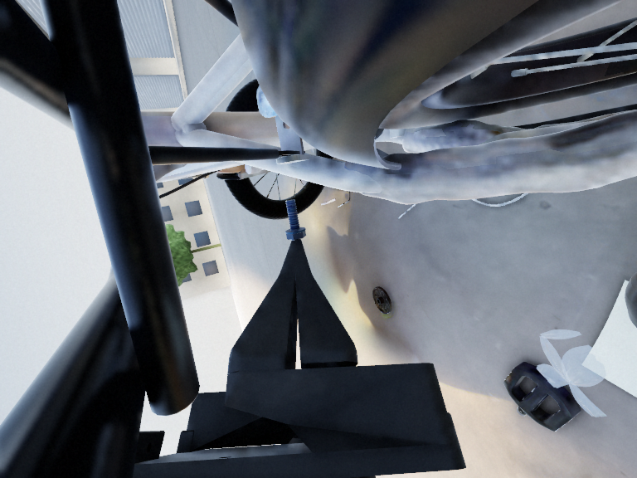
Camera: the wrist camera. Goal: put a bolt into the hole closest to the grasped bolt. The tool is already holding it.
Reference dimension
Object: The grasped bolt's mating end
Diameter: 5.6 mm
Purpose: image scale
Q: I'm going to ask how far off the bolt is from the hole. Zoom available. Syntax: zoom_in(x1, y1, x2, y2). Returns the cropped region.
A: zoom_in(210, 140, 350, 280)
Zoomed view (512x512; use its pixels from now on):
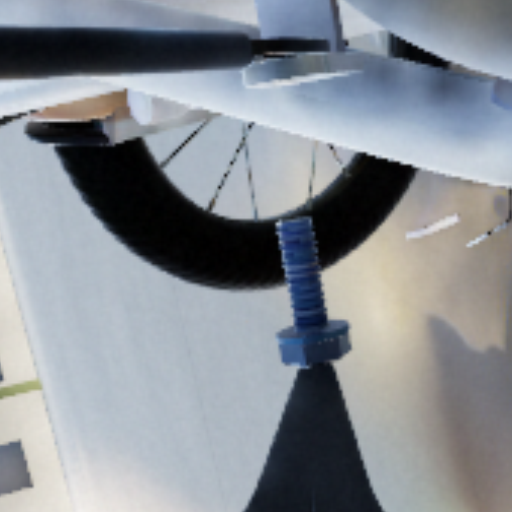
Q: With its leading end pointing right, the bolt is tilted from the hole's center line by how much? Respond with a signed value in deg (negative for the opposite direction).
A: -0.2
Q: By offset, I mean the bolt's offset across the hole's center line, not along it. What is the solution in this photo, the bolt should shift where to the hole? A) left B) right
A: B
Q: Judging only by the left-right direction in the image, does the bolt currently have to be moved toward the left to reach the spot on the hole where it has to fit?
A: No
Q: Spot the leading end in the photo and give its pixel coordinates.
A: x=293, y=220
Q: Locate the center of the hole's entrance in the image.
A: x=286, y=80
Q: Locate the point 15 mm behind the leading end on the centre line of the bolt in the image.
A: x=310, y=315
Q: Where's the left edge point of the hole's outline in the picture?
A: x=261, y=84
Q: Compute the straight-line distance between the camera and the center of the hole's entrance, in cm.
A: 14.6 cm
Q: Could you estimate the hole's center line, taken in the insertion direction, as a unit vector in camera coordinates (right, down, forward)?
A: [-0.14, -0.96, -0.24]
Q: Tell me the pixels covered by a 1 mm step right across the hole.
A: 6.8
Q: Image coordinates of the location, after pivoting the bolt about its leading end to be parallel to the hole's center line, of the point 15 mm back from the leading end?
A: x=309, y=315
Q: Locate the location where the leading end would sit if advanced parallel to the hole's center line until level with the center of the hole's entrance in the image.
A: x=270, y=83
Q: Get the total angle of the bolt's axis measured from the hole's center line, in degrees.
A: 0.4
